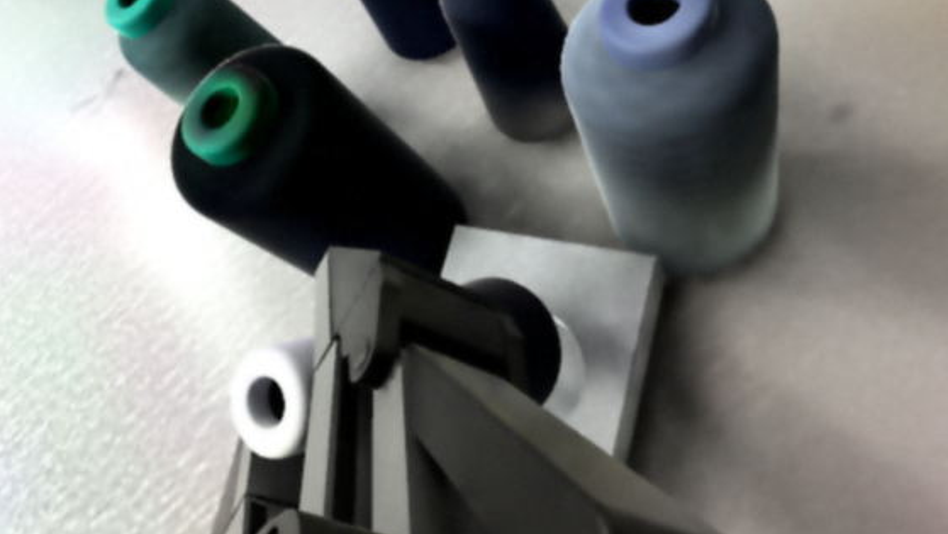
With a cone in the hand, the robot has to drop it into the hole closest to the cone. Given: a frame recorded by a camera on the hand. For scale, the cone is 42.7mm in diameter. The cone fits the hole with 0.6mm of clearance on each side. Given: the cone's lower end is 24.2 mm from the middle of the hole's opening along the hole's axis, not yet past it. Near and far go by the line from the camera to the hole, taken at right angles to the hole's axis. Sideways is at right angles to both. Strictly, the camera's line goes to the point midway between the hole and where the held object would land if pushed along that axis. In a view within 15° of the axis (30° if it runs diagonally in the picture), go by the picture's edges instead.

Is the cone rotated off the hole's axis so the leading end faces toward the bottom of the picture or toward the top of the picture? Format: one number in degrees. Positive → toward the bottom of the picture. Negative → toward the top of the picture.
-18

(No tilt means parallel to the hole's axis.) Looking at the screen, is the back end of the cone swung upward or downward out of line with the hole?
downward
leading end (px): [496, 348]
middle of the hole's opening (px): [517, 371]
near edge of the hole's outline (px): [576, 404]
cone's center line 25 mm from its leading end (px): [453, 358]
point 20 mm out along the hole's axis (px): [497, 361]
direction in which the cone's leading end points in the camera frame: [0.52, 0.05, 0.86]
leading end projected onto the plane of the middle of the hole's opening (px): [520, 362]
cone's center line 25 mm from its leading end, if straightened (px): [465, 331]
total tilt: 18 degrees
